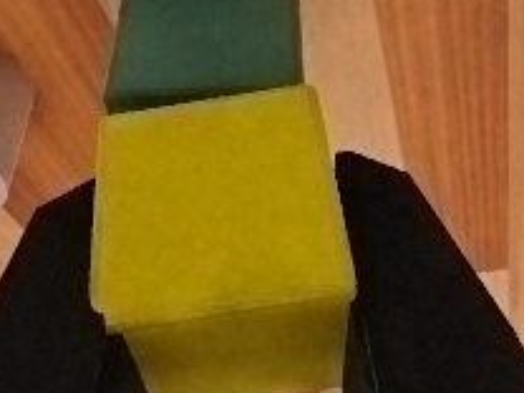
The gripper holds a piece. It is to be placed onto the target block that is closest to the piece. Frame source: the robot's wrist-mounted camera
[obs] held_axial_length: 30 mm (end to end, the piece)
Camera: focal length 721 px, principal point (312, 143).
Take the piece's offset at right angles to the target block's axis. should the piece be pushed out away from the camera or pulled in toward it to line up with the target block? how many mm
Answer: pushed out away from the camera, 4 mm
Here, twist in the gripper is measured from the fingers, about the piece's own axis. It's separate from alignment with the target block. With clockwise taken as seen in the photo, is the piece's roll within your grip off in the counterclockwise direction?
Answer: Yes
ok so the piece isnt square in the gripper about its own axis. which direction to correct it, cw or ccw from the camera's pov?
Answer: cw
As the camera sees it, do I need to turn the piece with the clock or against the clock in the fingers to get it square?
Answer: with
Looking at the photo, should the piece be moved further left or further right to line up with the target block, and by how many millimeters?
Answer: Further left, 2 mm
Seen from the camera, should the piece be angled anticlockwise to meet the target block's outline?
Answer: No
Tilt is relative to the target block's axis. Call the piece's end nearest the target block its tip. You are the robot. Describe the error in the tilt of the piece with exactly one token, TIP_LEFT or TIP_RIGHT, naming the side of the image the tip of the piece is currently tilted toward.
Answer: TIP_LEFT
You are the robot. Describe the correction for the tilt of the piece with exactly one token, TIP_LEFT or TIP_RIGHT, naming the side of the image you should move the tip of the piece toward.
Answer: TIP_RIGHT
